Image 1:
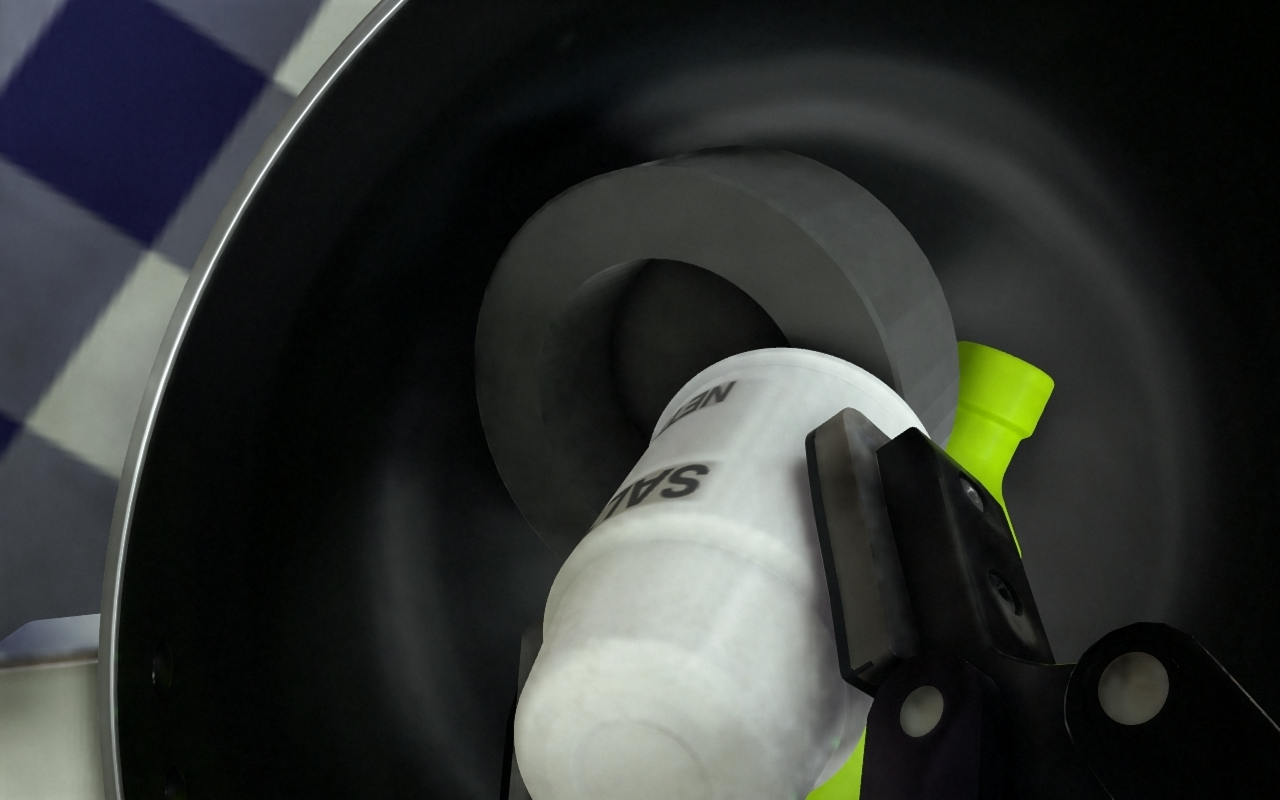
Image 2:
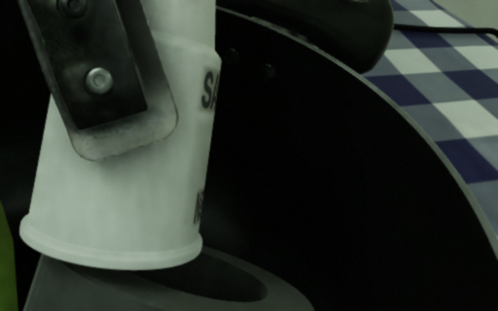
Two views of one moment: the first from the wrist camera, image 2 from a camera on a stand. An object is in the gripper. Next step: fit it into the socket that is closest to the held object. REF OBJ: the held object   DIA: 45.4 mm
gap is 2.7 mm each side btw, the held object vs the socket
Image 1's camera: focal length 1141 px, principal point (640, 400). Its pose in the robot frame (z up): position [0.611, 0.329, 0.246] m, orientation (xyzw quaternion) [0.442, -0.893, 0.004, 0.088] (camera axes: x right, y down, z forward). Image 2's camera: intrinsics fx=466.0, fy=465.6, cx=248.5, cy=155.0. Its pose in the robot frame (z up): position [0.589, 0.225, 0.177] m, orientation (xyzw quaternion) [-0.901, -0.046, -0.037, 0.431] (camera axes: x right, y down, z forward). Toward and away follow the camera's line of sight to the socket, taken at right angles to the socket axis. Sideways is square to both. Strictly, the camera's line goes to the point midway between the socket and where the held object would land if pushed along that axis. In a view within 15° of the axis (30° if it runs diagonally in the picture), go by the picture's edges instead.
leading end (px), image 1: (791, 489)
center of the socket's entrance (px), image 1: (667, 411)
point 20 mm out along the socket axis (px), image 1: (605, 451)
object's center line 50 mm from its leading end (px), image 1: (698, 668)
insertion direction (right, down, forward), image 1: [0.49, -0.29, 0.83]
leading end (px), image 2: (115, 236)
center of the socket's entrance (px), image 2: (186, 266)
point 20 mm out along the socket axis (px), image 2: (206, 201)
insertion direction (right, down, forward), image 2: [-0.30, 0.95, -0.02]
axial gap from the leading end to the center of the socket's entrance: 5.7 mm
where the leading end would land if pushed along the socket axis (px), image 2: (108, 257)
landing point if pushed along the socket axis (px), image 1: (805, 476)
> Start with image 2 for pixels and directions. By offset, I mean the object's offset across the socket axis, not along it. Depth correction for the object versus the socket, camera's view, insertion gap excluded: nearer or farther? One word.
farther
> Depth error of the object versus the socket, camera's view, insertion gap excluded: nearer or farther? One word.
nearer
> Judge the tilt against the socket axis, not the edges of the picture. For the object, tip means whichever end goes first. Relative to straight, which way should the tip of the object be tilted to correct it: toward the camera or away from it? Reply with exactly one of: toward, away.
toward
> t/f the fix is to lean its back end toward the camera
false
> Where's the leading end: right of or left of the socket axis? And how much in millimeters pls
left, 21.2 mm
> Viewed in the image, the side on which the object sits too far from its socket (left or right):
Left
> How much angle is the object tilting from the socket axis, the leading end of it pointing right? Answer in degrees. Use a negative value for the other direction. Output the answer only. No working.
8
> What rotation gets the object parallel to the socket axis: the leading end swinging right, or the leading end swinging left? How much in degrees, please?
left, 8 deg
